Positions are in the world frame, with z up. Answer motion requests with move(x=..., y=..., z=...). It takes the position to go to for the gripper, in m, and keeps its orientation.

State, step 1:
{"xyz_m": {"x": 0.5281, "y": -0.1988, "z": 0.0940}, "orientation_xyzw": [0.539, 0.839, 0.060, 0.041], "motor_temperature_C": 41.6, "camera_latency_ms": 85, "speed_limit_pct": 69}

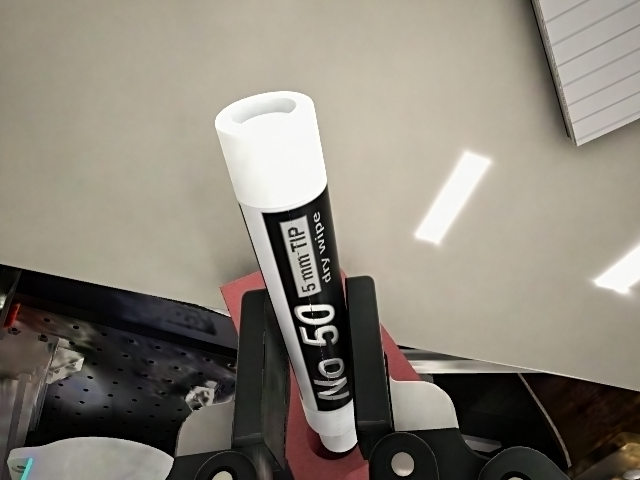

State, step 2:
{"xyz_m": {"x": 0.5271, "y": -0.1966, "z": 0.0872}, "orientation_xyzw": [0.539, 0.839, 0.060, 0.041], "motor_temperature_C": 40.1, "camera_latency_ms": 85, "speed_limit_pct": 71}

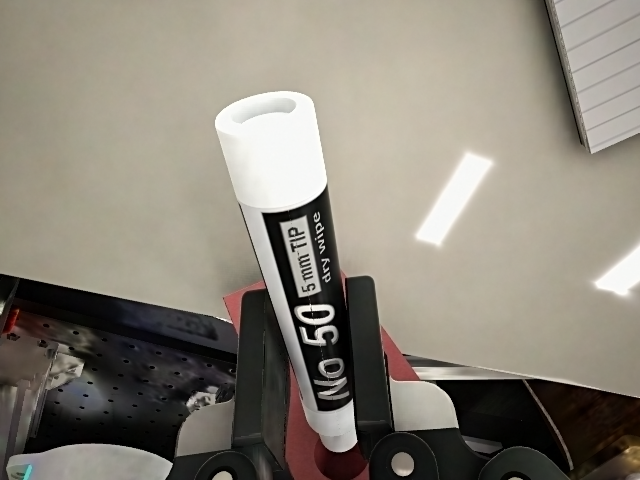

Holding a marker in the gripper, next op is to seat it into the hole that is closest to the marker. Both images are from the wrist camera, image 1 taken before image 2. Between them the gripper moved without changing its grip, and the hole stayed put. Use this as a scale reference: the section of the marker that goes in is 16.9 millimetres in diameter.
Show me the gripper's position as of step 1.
{"x": 0.5281, "y": -0.1988, "z": 0.0940}
